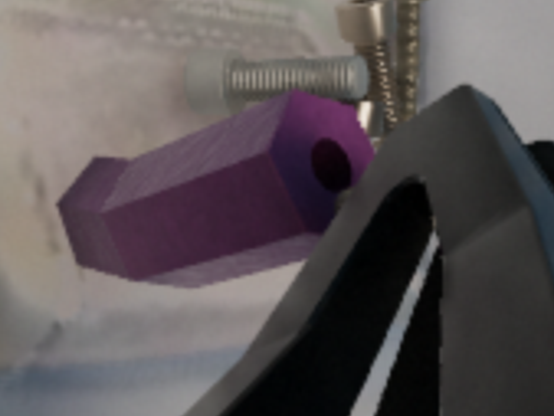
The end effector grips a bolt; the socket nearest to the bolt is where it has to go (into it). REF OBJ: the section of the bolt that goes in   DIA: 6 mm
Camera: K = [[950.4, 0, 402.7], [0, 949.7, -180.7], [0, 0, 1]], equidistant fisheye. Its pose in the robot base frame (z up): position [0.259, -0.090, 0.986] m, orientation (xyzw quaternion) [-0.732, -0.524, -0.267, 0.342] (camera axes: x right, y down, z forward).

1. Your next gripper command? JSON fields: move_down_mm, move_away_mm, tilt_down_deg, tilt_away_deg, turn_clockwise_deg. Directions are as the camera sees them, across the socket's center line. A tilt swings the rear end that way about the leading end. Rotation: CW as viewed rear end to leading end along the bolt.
{"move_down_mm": -6.8, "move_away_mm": 3.0, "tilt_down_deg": -2, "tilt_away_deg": 10, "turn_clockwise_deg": 0}
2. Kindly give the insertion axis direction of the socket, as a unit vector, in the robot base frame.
[0.23, -0.19, -0.95]
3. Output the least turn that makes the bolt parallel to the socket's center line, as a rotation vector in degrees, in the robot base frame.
[-10, 1, -3]
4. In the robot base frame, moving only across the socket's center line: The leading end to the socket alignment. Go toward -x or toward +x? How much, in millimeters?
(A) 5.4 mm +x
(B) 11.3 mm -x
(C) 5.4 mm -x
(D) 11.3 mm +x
C
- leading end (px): (348, 211)
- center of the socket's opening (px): (331, 165)
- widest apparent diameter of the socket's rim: 58 px
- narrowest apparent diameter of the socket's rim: 38 px
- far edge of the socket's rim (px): (349, 160)
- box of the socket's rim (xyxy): [310, 138, 352, 193]
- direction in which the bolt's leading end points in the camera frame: [-0.65, 0.46, 0.61]
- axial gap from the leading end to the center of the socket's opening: 2.6 mm
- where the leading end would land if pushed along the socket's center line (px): (335, 215)
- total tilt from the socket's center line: 11°
